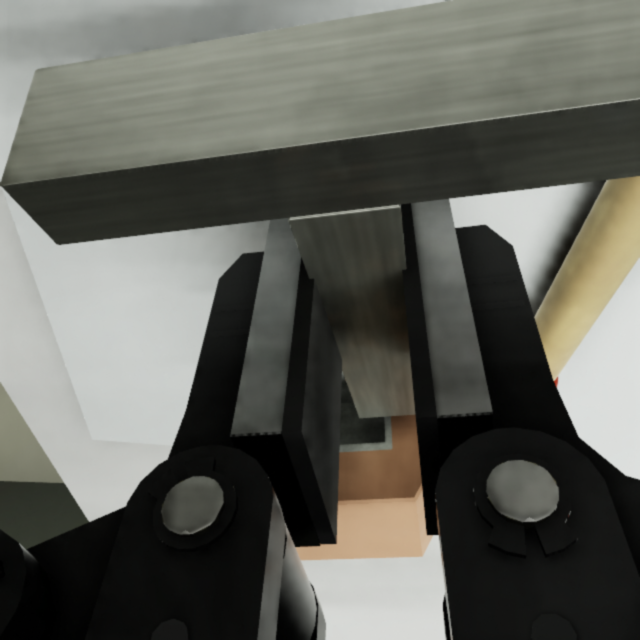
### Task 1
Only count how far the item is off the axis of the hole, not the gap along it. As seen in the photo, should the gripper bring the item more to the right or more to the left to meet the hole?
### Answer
It should bring it more to the left.

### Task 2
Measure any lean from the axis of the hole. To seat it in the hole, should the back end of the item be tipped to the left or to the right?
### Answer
right

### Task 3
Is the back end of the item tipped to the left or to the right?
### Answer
left

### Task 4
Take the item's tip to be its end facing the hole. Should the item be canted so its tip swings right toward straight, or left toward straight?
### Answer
Left

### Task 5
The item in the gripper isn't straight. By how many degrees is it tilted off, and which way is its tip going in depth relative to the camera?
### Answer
15.1°, tip away from the camera

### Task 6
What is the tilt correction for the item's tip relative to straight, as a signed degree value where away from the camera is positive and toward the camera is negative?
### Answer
-15.1°
